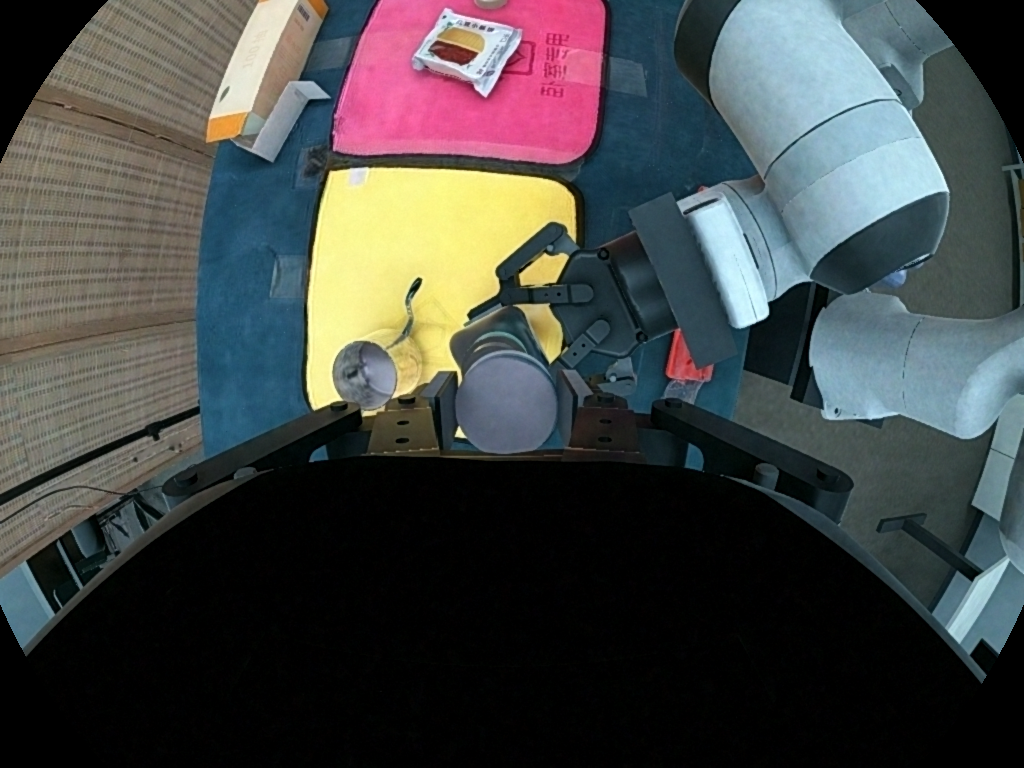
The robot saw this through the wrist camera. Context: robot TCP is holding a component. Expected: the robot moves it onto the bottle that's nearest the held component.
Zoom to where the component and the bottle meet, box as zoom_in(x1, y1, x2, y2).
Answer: zoom_in(420, 320, 590, 490)
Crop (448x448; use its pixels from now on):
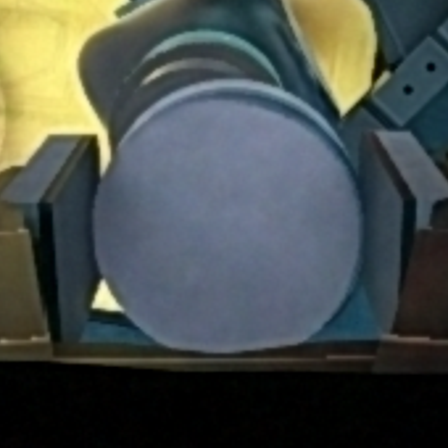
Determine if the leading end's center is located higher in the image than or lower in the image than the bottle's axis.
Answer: Lower
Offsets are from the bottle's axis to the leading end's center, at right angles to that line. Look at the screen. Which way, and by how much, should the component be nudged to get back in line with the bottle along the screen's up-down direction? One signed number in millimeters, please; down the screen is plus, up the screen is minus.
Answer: -2.5 mm
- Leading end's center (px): [230, 203]
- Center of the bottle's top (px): [195, 153]
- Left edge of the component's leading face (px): [106, 202]
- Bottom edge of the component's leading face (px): [231, 321]
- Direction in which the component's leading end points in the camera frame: [0.00, -0.18, 0.98]
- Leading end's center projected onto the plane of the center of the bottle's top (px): [234, 166]
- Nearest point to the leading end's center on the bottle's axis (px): [185, 187]
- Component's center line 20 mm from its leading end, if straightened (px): [227, 237]
